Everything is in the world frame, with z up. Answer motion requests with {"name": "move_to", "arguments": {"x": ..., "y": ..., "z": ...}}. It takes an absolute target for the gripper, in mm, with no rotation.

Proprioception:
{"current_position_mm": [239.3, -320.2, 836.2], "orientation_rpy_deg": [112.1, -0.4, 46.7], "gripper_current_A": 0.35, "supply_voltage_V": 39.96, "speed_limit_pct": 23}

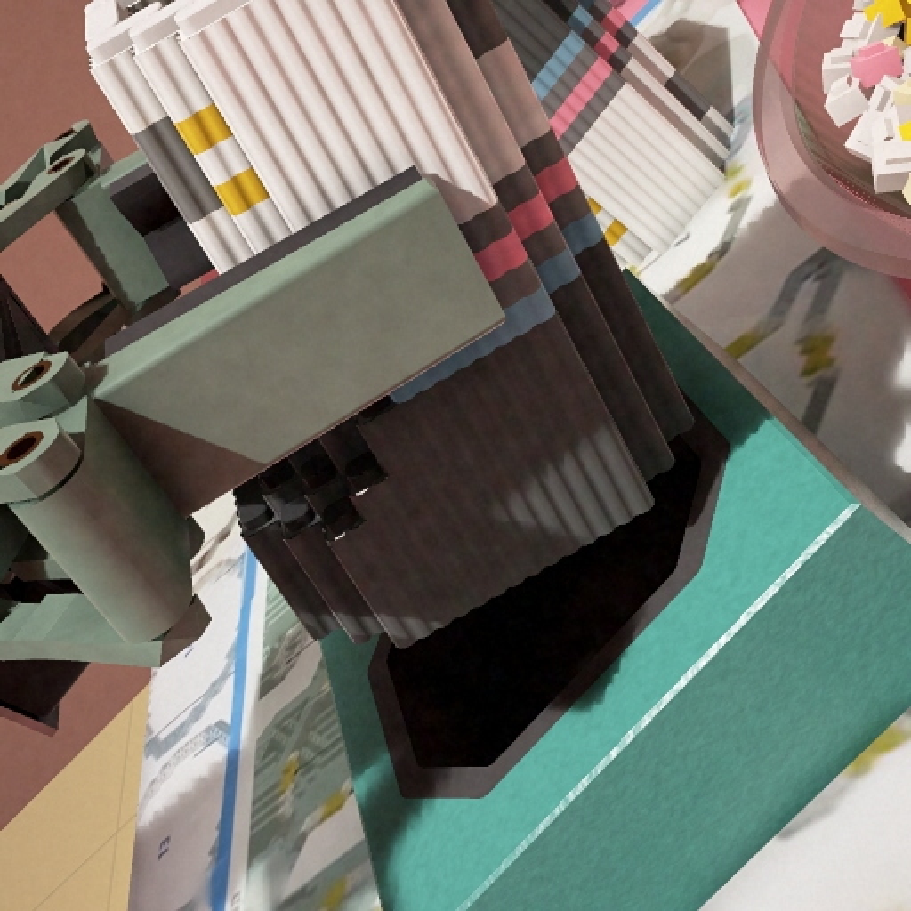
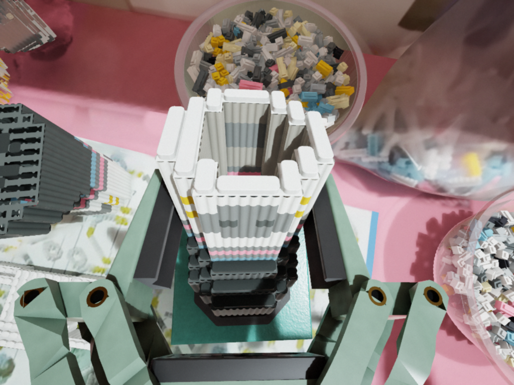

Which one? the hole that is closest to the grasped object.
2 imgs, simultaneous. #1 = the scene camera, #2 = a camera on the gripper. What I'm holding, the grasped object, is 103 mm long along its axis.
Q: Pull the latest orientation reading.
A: [112.1, -0.4, 46.7]

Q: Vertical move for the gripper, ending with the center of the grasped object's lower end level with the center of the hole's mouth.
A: {"name": "move_to", "arguments": {"x": 239.3, "y": -320.2, "z": 814.4}}

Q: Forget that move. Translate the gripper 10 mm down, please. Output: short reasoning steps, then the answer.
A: Now at [239.3, -320.2, 836.2]
Move by [0.0, 0.0, -10.0]
x: 239.3 + 0.0 = 239.3
y: -320.2 + 0.0 = -320.2
z: 836.2 - 10.0 = 826.2
=> {"name": "move_to", "arguments": {"x": 239.3, "y": -320.2, "z": 826.2}}
